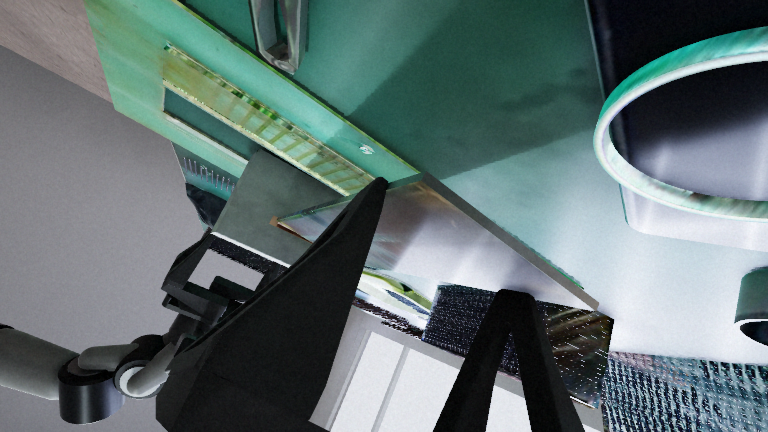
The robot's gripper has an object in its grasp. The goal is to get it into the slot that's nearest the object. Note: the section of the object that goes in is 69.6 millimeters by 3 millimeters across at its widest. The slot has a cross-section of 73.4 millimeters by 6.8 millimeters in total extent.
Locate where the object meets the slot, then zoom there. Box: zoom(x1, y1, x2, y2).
zoom(170, 100, 500, 430)
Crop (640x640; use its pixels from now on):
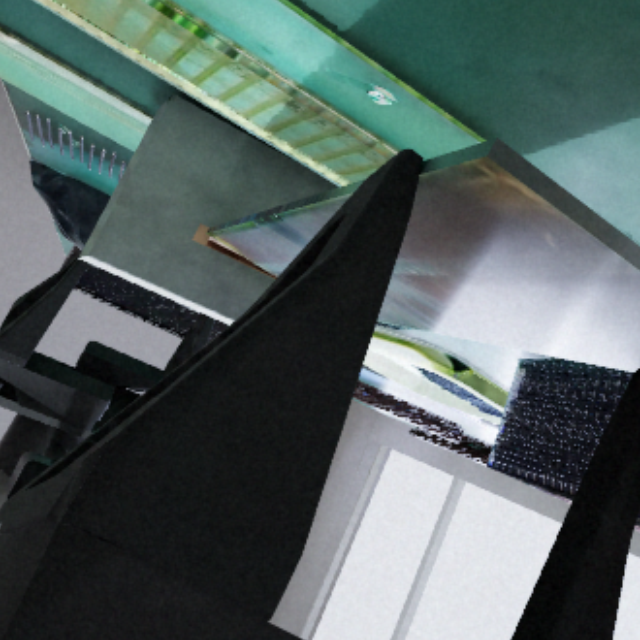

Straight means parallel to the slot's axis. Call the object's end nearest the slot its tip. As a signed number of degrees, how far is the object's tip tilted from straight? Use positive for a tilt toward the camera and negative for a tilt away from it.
-5°

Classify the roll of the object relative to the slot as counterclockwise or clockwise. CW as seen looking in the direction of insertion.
clockwise

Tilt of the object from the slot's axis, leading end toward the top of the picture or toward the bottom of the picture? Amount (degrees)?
up, 1°

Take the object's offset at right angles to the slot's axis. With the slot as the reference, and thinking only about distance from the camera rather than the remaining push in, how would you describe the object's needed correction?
Further from the camera

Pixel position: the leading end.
(273, 271)

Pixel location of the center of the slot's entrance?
(280, 272)

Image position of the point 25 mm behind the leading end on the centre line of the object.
(286, 272)

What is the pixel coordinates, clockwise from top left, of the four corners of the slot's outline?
(212, 231), (348, 297), (343, 310), (206, 244)

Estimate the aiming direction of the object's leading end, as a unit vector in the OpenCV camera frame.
[-0.38, 0.05, 0.92]

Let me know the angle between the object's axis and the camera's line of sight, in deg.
12°

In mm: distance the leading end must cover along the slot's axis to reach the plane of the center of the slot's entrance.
Can't tell exactly at this size: probably 0 to 36 mm. A closer look would settle it.

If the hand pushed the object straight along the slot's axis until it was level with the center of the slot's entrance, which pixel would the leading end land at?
(268, 271)

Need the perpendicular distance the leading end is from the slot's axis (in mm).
5.8 mm
